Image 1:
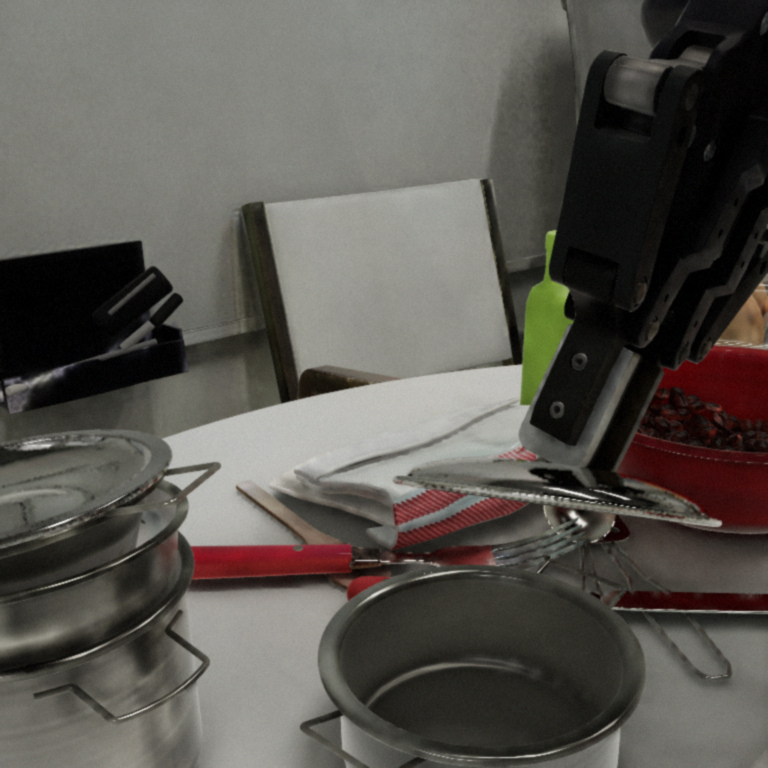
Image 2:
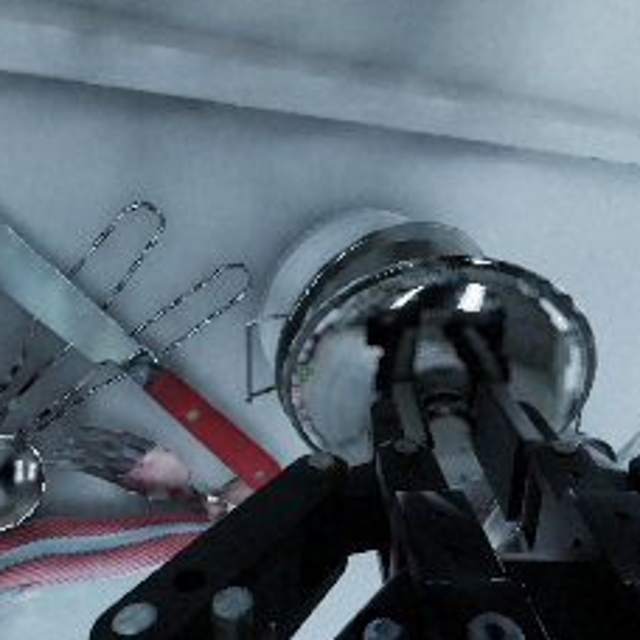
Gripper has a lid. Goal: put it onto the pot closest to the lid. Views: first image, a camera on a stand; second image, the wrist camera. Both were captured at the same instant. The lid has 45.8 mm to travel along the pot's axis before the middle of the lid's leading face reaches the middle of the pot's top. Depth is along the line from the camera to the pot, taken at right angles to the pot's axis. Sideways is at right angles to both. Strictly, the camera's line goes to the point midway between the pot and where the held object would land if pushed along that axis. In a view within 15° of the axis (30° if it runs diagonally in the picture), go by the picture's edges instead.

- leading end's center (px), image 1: (550, 505)
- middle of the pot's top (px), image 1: (479, 644)
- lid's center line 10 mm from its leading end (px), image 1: (554, 472)
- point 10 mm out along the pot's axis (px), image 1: (479, 617)
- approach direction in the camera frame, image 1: [0.02, 0.95, 0.32]
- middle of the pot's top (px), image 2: (396, 347)
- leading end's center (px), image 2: (436, 387)
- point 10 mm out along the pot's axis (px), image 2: (409, 360)
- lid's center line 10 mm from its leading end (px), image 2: (440, 410)
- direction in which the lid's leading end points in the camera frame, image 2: [-0.01, -0.65, 0.76]
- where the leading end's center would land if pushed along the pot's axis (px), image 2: (365, 320)
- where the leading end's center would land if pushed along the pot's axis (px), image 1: (545, 638)

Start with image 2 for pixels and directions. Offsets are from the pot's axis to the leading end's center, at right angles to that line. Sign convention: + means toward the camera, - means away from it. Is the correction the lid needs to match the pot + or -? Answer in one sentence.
The correction is -.

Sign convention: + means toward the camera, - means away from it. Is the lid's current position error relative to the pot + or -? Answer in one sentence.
The error is +.

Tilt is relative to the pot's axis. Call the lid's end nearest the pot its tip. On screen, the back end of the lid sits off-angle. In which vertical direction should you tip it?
Up

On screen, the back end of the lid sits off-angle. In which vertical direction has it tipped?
Down

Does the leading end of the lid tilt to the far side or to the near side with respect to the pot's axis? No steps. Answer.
far side
